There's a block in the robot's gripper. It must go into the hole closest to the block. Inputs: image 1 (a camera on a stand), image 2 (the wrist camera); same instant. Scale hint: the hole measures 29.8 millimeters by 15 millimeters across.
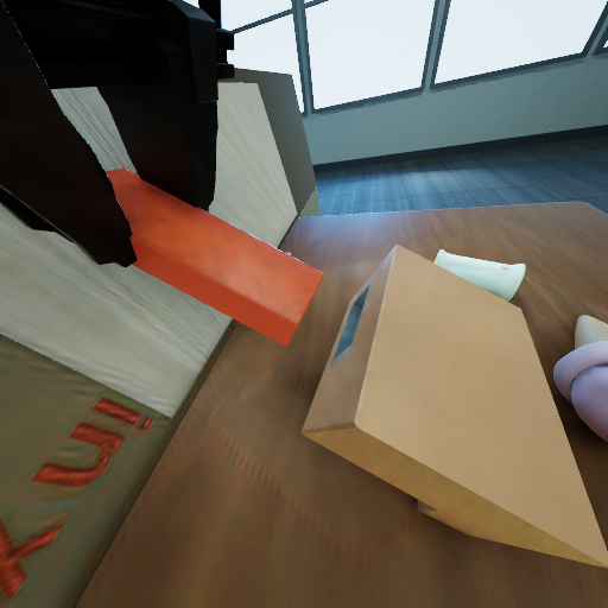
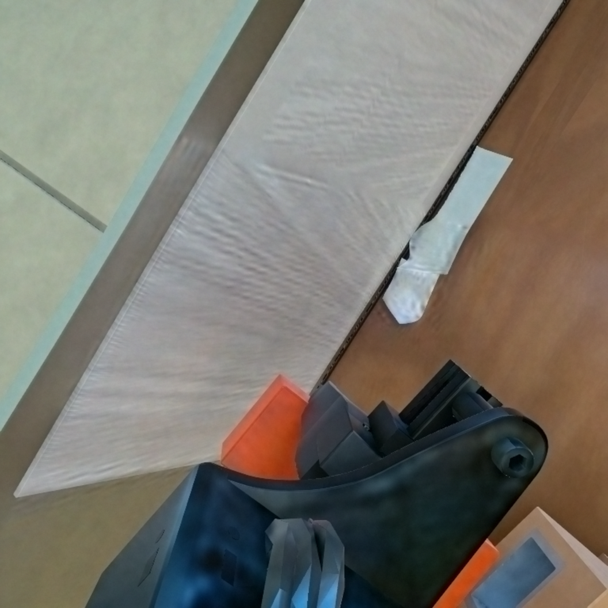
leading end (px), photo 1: (307, 308)
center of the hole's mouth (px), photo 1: (352, 320)
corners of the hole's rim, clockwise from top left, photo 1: (370, 283), (351, 344), (333, 359), (352, 304)
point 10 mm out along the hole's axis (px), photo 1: (329, 308)
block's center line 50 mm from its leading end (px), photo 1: (183, 242)
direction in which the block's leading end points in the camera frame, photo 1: [0.88, 0.47, -0.01]
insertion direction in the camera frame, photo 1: [0.88, 0.47, -0.03]
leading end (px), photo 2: (462, 574)
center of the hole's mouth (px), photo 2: (510, 582)
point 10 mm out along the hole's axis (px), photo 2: (490, 565)
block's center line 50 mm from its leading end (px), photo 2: (346, 487)
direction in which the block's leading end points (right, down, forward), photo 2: [0.76, 0.63, 0.17]
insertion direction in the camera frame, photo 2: [0.75, 0.64, 0.16]
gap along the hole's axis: 17.5 mm
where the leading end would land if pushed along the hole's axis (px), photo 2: (499, 604)
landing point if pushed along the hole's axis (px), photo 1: (350, 331)

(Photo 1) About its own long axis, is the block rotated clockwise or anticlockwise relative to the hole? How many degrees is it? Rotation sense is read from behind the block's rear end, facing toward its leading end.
anticlockwise, 7°

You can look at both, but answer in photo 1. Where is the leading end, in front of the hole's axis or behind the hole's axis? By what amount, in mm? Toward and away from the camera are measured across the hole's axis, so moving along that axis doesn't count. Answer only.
in front, 6.9 mm

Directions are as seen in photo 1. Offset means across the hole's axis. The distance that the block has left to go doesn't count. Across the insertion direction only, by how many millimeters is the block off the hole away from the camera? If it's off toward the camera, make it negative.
-6.9 mm

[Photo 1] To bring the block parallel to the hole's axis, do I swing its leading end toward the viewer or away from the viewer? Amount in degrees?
toward, 1°

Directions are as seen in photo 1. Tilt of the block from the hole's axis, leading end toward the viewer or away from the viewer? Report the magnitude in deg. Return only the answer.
away, 1°
